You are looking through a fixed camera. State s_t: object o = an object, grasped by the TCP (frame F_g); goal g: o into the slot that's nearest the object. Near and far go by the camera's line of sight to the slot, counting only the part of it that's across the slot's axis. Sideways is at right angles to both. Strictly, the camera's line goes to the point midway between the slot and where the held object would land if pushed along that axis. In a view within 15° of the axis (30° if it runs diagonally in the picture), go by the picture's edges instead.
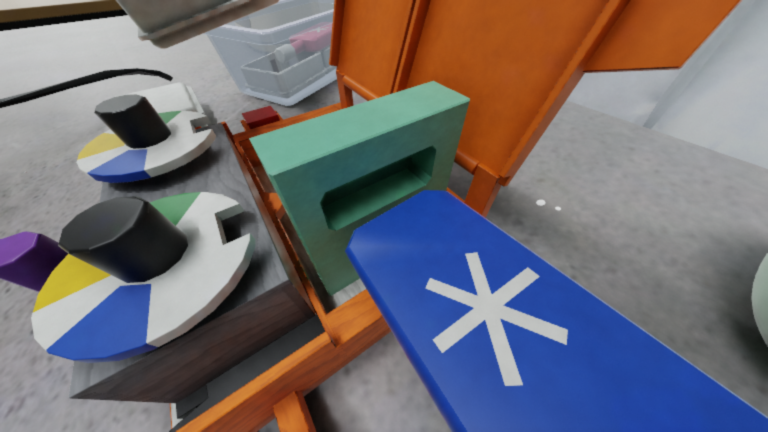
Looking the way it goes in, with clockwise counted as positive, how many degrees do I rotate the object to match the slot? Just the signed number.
+7

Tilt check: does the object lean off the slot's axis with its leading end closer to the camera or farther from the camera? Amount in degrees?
farther, 9°

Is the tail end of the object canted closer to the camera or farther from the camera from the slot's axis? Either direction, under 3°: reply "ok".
closer

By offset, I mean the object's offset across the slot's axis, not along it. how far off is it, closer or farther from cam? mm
farther, 6.1 mm

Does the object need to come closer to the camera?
Yes.
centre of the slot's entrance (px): [384, 188]
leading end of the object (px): [392, 218]
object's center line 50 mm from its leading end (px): [514, 349]
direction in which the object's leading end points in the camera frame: [-0.50, -0.55, 0.67]
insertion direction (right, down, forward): [-0.56, -0.63, 0.54]
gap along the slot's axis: 7.5 mm
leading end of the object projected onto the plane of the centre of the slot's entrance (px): [380, 205]
